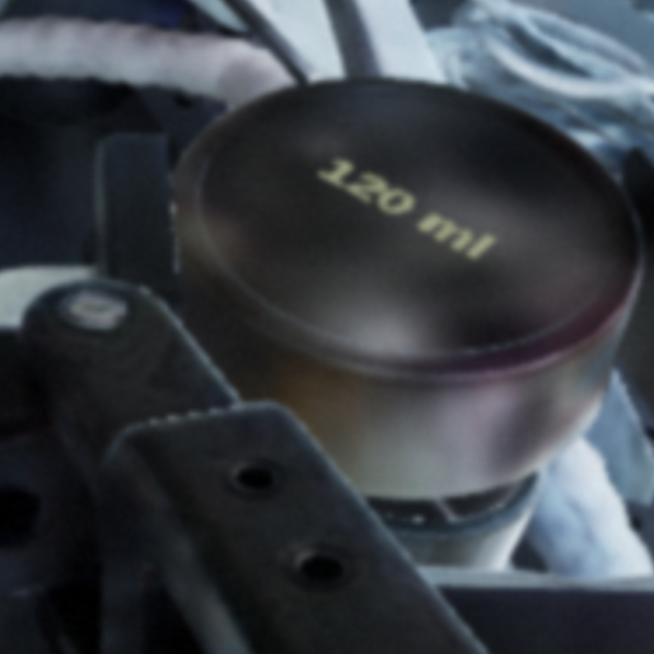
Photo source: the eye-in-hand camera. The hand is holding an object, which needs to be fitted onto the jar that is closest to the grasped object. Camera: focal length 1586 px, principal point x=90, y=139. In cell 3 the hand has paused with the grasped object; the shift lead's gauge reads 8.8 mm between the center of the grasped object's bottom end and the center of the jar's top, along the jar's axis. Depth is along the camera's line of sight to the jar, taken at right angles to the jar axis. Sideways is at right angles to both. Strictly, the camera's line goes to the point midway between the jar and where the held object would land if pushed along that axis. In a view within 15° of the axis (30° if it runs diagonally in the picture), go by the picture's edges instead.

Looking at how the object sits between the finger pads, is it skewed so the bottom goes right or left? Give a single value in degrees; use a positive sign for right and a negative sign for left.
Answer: -1

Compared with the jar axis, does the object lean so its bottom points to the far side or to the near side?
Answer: Far side

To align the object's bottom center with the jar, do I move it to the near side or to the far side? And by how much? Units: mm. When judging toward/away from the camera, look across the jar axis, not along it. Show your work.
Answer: Bottom at x=382, y=326, jar at x=351, y=388
Gap along the axis ≈ 8.8 mm
Pushed straight on, it lands at x=354, y=392
Its miss has a component of 3.0 px to the near side
Scale that way ≈ 4.42 px/mm
Offset = 3.0 / 4.42 = 0.7 mm
=> Far side, 0.7 mm

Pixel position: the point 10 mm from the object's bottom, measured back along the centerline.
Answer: x=395, y=255

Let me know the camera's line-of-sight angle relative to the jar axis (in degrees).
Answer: 61 deg

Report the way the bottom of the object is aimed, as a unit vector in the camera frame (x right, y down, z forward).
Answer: [-0.03, 0.81, 0.58]

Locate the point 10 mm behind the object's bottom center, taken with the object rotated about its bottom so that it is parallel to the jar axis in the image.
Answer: x=415, y=248
